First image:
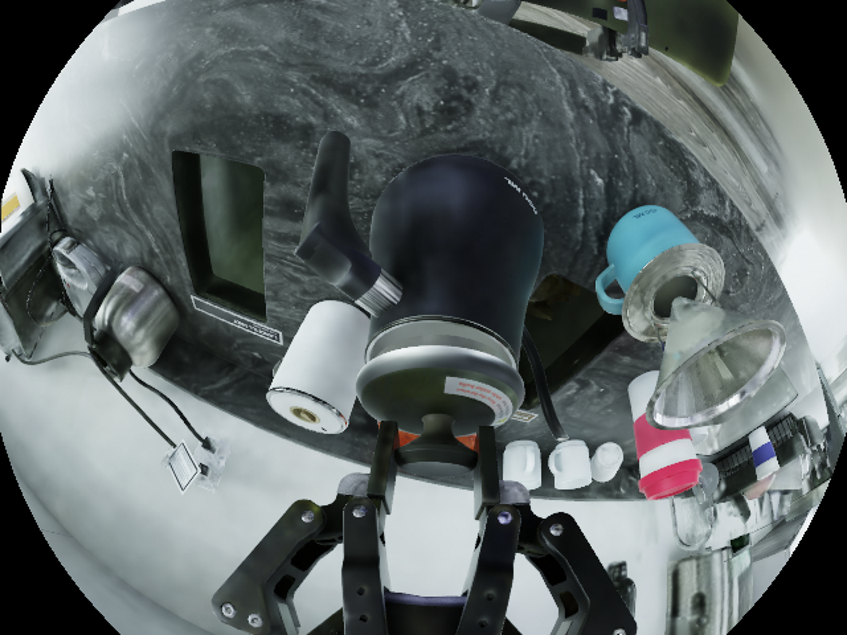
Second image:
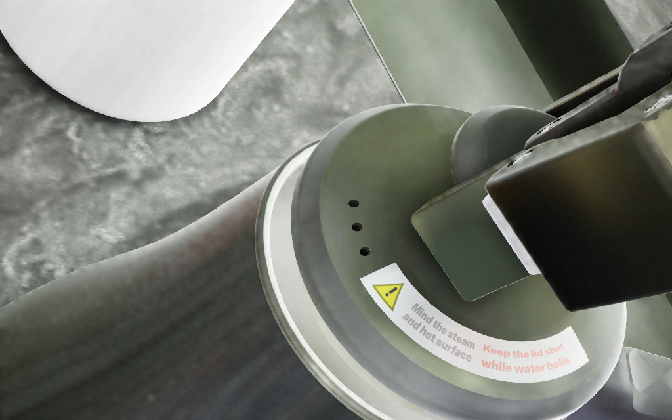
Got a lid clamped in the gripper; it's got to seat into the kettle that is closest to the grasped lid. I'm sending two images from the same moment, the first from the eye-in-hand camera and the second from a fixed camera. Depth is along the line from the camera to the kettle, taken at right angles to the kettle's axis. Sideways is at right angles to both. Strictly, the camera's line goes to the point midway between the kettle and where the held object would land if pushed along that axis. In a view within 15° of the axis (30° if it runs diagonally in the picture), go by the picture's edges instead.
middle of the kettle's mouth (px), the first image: (440, 374)
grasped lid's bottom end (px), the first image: (440, 377)
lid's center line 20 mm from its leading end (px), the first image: (438, 413)
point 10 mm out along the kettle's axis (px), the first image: (437, 390)
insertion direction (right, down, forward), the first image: [0.14, -0.69, 0.71]
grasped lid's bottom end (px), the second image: (437, 287)
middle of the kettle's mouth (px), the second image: (417, 283)
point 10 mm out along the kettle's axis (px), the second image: (442, 260)
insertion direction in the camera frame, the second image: [-0.51, 0.52, 0.69]
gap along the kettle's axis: 4 mm
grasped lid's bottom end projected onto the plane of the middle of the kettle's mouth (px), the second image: (427, 296)
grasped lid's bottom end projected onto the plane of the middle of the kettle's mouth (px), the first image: (441, 370)
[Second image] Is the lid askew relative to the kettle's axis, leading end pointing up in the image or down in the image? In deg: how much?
4° down
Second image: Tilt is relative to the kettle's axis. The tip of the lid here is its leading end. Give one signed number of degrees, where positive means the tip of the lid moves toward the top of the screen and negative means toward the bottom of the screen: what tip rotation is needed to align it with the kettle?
4
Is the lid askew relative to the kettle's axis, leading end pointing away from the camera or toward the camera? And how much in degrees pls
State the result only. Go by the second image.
4° away
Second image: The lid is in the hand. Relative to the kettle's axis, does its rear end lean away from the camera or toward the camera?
toward
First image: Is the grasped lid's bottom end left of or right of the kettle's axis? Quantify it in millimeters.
0 mm
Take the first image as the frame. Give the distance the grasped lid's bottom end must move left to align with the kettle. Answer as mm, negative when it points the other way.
0
